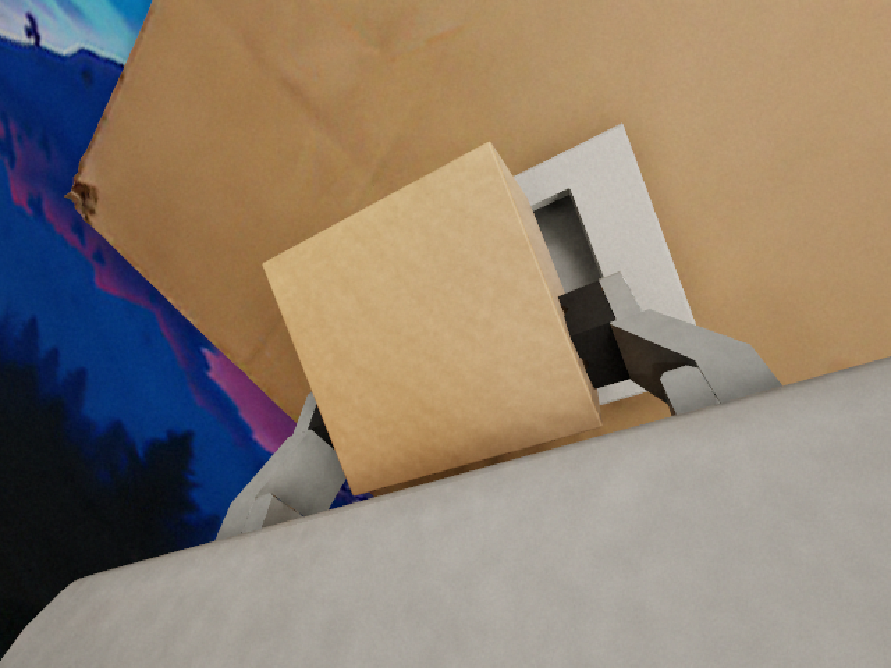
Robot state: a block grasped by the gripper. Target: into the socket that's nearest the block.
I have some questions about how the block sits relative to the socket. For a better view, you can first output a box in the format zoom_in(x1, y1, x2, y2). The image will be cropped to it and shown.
zoom_in(170, 40, 720, 590)
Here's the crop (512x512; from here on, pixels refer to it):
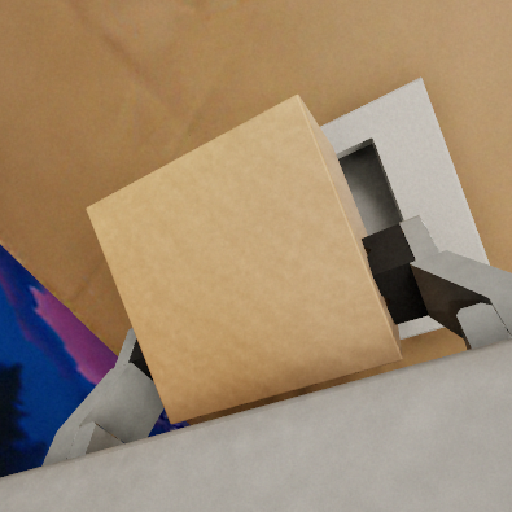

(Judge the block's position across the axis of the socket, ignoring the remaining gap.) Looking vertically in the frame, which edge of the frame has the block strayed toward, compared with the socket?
The bottom edge

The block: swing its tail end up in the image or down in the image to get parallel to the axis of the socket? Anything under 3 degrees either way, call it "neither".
down

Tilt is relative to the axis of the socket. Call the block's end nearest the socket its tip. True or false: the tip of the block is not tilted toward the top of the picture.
True

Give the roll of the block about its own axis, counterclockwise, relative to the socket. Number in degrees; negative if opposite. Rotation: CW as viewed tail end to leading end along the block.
0

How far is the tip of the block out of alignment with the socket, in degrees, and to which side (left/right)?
2 degrees, right

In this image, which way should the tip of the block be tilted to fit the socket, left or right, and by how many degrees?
Left, 2 degrees
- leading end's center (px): (286, 256)
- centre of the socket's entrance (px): (325, 244)
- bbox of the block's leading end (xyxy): [191, 146, 395, 353]
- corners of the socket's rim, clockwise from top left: (229, 203), (372, 137), (430, 289), (285, 335)
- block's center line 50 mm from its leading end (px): (241, 271)
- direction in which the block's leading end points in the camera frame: [0.30, -0.12, 0.95]
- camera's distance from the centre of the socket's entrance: 16.1 cm
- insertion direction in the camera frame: [0.27, -0.20, 0.94]

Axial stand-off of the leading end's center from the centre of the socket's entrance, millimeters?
Unclear from nearly end-on: probably 5 to 22 mm. A side view would settle it.
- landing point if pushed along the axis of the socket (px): (294, 250)
